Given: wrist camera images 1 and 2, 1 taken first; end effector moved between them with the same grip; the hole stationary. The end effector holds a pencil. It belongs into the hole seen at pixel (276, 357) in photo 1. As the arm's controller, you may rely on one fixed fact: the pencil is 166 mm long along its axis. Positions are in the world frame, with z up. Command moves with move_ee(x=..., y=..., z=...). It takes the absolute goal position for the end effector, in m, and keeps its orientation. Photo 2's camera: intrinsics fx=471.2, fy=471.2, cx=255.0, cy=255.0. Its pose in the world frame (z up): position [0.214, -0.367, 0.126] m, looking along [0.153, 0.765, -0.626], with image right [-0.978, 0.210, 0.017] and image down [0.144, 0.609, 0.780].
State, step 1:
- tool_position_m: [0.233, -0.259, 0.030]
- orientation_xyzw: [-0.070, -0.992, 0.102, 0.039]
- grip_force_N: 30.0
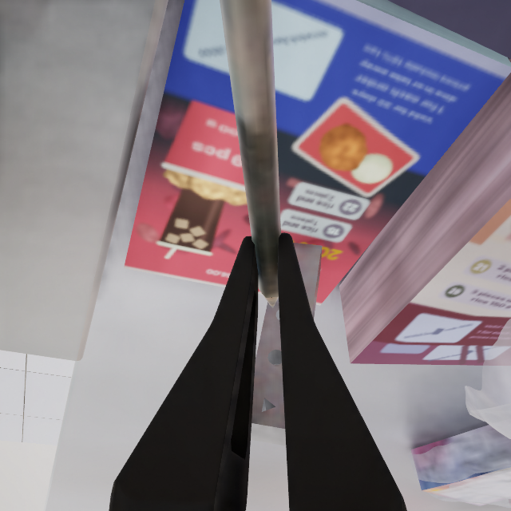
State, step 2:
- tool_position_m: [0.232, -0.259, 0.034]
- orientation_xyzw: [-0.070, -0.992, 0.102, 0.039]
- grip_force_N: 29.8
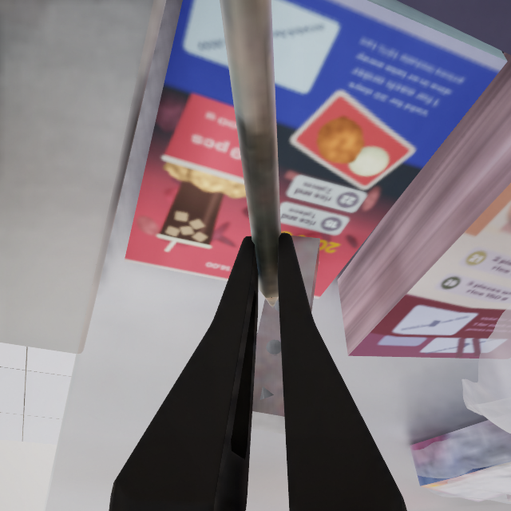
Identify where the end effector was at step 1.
[0.233, -0.259, 0.030]
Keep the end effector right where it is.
move_ee(x=0.232, y=-0.259, z=0.034)
